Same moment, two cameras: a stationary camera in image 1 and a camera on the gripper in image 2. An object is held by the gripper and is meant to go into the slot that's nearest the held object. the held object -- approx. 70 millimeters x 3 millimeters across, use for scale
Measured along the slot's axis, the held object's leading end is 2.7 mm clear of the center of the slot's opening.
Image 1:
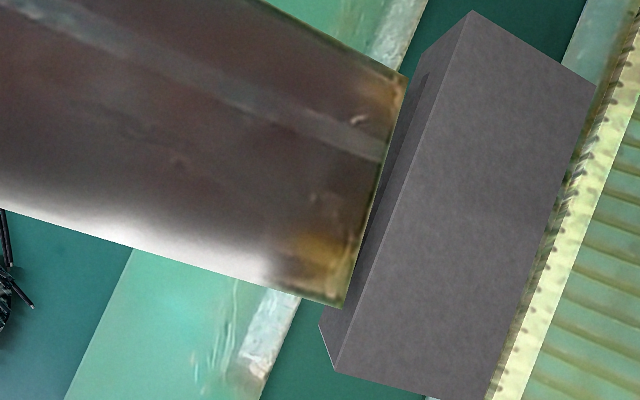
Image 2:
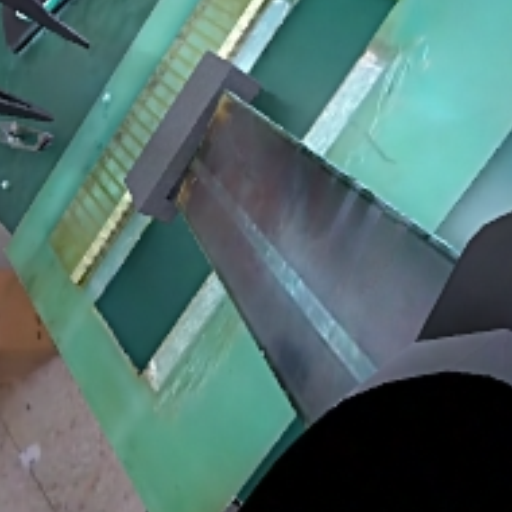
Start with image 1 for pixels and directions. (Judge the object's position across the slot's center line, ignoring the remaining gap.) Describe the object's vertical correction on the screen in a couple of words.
Move it up

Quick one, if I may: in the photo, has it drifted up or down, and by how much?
Down, 1 mm

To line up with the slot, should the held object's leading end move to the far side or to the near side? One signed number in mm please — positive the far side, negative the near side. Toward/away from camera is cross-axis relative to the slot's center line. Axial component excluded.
2

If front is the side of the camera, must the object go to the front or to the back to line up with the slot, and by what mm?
To the back, 2 mm.

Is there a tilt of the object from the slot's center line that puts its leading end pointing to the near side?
no

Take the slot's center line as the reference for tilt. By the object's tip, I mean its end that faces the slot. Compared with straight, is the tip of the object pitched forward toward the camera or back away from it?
The tip is pitched back away from the camera.

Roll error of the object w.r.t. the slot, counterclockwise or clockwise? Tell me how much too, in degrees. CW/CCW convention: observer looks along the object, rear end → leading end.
counterclockwise, 10°

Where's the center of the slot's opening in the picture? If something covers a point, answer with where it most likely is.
(384, 185)

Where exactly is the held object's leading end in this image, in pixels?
(376, 184)

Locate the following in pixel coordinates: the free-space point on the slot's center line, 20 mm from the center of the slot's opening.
(321, 158)

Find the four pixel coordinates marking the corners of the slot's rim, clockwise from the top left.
(422, 76), (430, 71), (342, 301), (338, 296)

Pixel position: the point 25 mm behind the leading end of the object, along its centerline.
(295, 150)

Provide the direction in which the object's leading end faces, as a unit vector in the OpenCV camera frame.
[0.91, 0.35, 0.22]

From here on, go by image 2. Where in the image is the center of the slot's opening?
(201, 149)

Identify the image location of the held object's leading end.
(201, 148)

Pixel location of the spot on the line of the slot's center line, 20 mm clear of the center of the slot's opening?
(212, 162)

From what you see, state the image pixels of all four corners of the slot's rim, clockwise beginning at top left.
(232, 94), (238, 97), (170, 202), (164, 199)

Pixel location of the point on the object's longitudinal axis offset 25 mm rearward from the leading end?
(215, 163)

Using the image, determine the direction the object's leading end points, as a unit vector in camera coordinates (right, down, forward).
[-0.40, -0.35, 0.85]

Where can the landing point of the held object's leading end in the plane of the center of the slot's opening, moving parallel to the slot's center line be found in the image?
(200, 146)

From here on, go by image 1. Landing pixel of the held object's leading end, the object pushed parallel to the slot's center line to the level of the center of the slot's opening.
(384, 188)
